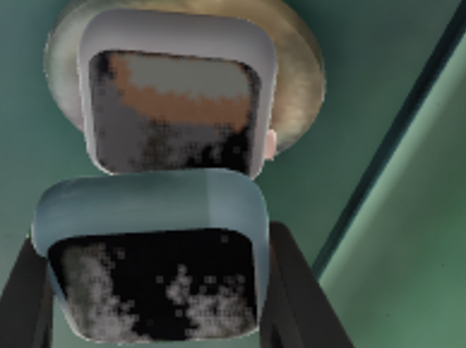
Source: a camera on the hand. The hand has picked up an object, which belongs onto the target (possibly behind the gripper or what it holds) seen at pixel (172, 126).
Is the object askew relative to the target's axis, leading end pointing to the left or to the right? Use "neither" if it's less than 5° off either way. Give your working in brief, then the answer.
Leading end at (158, 241)
10 mm back along its center line: (159, 298)
If it were straight, that would be at (151, 297)
The difference has a component of 8.1 px to the right
At about 6.15 px/mm, that's 8.1 / 6.15 = 1.3 mm
Its back end leans asin(1.3 / 10) = 7° that way, so its leading end points to the left
=> left
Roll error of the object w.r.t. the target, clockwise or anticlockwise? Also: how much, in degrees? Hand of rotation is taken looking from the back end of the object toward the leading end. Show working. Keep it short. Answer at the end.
Across its leading end, its midline runs from (55, 248) to (265, 235)
Matched to the target, that would run from (53, 242) to (264, 241)
So it's rolled about 6° anticlockwise
=> 6° anticlockwise
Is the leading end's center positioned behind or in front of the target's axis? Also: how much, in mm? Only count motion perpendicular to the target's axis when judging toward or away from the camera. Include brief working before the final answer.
Leading end at (158, 241), target at (172, 126)
Gap along the axis ≈ 22.2 mm
Pushed straight on, it lands at (173, 138)
Its miss has a component of 12.4 px away from the viewer
Scale that way ≈ 3.23 px/mm
Offset = 12.4 / 3.23 = 3.8 mm
=> 3.8 mm behind
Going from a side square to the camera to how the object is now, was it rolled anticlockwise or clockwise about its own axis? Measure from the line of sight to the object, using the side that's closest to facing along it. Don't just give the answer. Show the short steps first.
Across its leading end, its midline runs from (55, 248) to (265, 235)
Square to the camera, that would run from (53, 241) to (264, 241)
So it's rolled about 7° anticlockwise
=> anticlockwise
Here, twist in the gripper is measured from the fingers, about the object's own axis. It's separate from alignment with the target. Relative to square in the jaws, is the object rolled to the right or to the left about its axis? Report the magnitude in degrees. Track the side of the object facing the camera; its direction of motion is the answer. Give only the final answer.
10° left
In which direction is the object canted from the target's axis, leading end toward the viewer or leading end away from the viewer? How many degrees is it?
1° toward
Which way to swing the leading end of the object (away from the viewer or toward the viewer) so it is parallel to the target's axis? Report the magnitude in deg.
1° away
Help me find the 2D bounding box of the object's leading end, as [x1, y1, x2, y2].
[26, 162, 267, 304]
